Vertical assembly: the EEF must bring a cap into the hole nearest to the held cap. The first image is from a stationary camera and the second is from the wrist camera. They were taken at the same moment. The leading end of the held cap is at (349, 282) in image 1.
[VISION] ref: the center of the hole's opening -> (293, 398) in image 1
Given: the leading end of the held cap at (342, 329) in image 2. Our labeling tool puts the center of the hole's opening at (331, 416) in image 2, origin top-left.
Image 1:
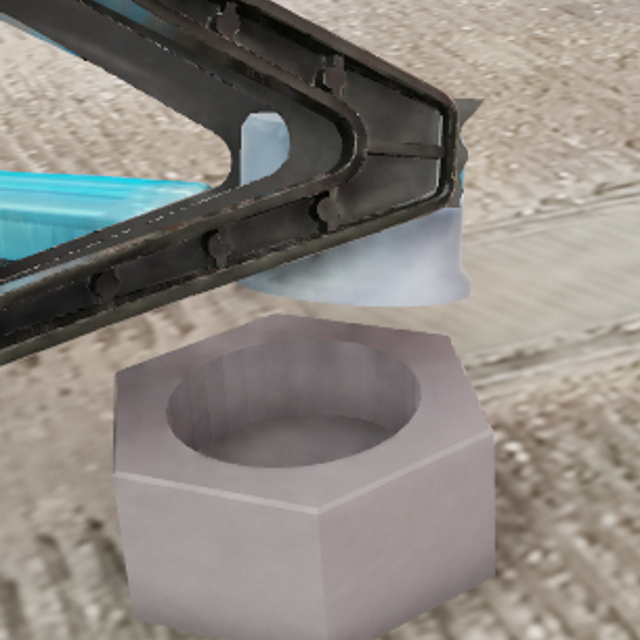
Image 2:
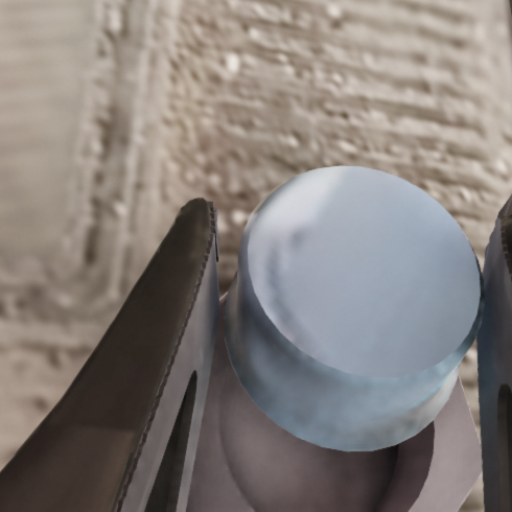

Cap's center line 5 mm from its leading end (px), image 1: (352, 245)
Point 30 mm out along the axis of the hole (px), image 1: (276, 189)
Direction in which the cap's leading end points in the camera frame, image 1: [-0.07, 0.97, 0.23]
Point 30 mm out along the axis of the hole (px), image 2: (424, 392)
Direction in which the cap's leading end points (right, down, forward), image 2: [-0.19, 0.63, 0.76]
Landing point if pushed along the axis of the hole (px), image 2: (309, 345)
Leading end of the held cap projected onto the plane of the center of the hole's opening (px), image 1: (354, 371)

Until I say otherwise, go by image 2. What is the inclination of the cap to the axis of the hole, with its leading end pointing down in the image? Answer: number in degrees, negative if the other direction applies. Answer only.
15

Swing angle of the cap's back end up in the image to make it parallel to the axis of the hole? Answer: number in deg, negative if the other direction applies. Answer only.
-15

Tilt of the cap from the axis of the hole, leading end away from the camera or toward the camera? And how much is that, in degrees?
Away, 6°

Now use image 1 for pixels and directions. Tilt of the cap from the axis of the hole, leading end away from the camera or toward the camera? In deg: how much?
Toward, 14°

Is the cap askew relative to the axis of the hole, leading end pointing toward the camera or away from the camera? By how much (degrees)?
Toward, 14°

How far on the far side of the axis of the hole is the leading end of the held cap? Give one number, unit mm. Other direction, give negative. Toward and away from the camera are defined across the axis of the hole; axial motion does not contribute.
7

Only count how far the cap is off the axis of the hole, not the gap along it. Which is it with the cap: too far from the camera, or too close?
Too far from the camera, 7 mm.
